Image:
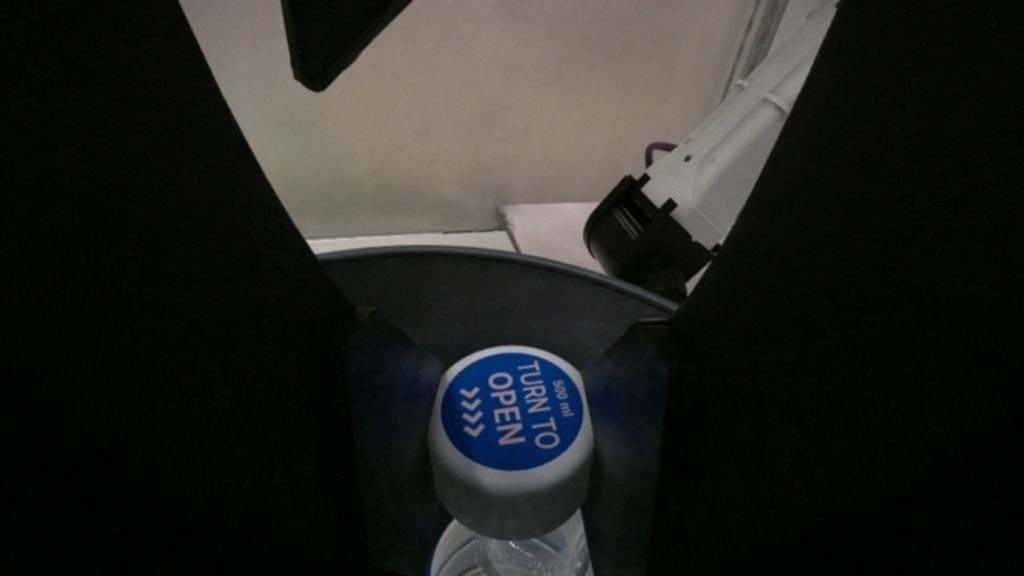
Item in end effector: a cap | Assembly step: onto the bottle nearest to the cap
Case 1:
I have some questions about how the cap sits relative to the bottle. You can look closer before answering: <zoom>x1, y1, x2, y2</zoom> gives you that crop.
<zoom>280, 196, 660, 576</zoom>
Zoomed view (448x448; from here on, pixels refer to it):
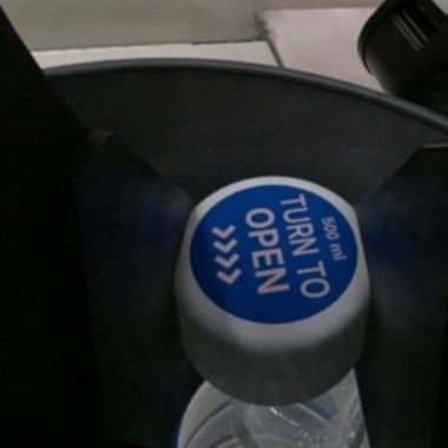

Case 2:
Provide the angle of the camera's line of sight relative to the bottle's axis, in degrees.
28°

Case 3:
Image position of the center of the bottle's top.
[310, 366]

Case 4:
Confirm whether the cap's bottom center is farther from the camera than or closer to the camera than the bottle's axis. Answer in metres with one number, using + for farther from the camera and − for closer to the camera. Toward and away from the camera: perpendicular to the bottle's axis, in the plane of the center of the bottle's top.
-0.0096

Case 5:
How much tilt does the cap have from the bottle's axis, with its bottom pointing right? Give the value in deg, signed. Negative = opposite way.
5

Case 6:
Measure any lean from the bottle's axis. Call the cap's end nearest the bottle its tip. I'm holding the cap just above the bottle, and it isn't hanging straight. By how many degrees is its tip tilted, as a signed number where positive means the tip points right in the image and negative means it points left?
5°

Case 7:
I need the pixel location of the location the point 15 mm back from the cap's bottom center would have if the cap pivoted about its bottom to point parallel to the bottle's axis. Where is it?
[283, 252]

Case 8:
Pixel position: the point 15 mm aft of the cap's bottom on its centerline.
[273, 252]

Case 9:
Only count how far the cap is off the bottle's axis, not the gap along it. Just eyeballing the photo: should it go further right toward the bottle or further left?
It should go further right.

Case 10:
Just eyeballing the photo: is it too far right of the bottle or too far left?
It's too far left.

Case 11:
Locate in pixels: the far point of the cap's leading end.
[293, 234]

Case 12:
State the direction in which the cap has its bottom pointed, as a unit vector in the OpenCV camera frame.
[0.00, 0.78, 0.63]

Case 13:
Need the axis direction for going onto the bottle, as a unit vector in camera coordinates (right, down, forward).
[-0.09, 0.78, 0.62]

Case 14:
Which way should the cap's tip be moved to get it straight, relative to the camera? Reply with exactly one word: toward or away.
toward

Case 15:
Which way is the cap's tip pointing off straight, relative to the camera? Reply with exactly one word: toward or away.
away

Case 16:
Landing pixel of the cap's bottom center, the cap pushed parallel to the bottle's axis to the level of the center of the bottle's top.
[258, 399]

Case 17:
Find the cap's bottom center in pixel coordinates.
[273, 308]

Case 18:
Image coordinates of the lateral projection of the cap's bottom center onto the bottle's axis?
[335, 273]
